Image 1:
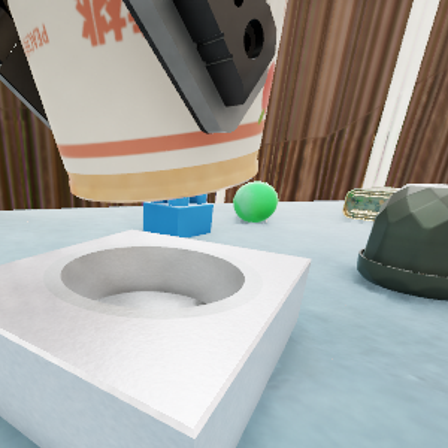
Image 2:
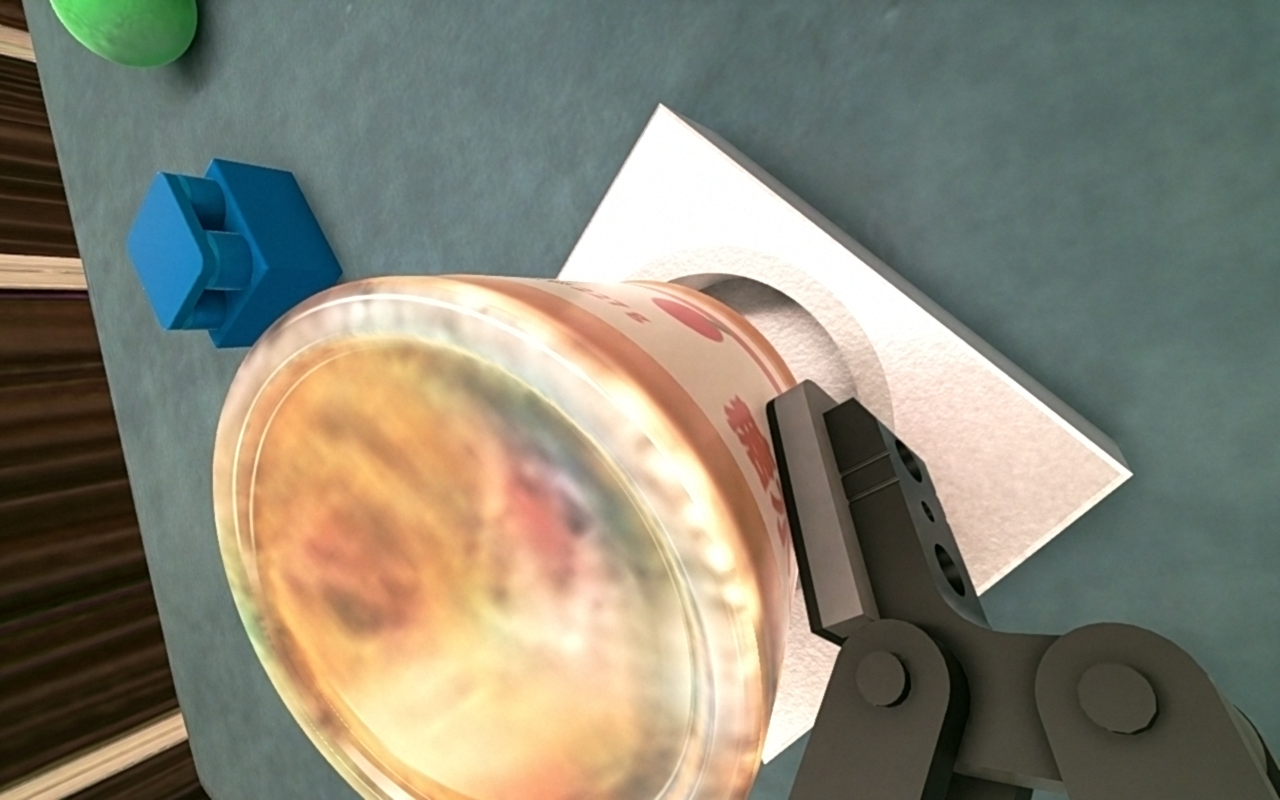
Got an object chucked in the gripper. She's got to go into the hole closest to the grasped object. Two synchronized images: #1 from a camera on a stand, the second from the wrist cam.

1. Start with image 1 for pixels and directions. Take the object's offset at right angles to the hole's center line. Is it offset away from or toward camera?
Toward
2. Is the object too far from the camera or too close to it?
Too close to the camera, by 4.9 mm.
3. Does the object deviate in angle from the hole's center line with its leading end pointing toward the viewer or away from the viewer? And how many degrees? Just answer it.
Away, 7°
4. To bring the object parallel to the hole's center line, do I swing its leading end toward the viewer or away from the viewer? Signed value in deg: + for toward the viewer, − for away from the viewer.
7
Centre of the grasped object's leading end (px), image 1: (161, 178)
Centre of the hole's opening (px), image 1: (152, 269)
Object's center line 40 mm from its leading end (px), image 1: (152, 58)
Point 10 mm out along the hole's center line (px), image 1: (152, 248)
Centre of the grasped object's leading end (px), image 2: (648, 448)
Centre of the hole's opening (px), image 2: (706, 427)
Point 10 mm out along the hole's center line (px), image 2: (690, 432)
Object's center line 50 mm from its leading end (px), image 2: (515, 553)
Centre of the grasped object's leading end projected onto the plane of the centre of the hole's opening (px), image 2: (724, 420)
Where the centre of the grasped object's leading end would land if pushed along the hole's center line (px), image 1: (158, 272)
